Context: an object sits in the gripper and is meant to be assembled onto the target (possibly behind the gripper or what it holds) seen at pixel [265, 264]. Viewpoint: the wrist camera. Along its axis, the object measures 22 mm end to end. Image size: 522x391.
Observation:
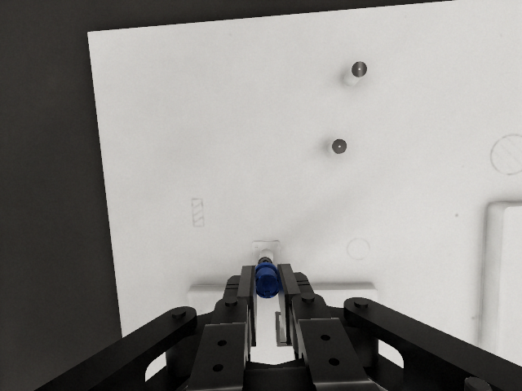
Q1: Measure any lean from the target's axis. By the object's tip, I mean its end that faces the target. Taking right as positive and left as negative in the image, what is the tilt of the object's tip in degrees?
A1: -5°

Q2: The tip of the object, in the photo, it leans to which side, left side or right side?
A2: left

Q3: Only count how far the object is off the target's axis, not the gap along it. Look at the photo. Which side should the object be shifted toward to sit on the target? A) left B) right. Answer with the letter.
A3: A

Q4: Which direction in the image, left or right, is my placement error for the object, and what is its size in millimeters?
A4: Right, 1 mm

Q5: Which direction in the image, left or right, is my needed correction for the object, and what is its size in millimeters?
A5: Left, 1 mm

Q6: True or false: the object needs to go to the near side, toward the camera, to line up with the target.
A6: True

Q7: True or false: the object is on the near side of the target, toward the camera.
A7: False
